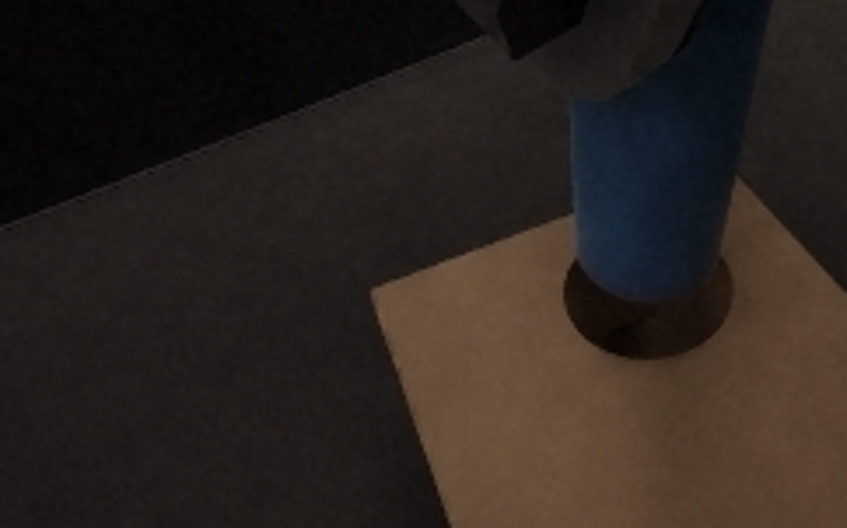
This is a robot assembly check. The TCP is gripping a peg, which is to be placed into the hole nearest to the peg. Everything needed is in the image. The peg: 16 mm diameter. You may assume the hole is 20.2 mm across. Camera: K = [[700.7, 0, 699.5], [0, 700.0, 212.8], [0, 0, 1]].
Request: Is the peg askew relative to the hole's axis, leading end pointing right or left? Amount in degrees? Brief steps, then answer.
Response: Leading end at (648,245)
20 mm back along its center line: (660,105)
If it were straight, that would be at (644,98)
The difference has a component of 15.6 px right
At about 11.13 px/mm, that's 15.6 / 11.13 = 1.4 mm
Its tail end leans asin(1.4 / 20) = 4° that way, so its leading end points left
So: left, 4°
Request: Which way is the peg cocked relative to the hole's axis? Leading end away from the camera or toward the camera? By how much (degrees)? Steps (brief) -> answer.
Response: If it were straight, the peg would be seen about 42° from end-on
It's seen about 39° from end-on
Its tail end leans 42 - 39 = 3° toward the camera, so its leading end points away from the camera
So: away, 3°
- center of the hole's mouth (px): (649,286)
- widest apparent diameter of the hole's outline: 170 px
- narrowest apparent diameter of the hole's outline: 134 px
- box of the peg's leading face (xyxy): [575, 192, 719, 305]
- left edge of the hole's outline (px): (563,289)
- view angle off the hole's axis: 38°
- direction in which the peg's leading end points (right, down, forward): [-0.11, 0.66, 0.74]
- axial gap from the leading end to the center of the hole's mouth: 7.6 mm
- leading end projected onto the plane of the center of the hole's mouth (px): (649,287)
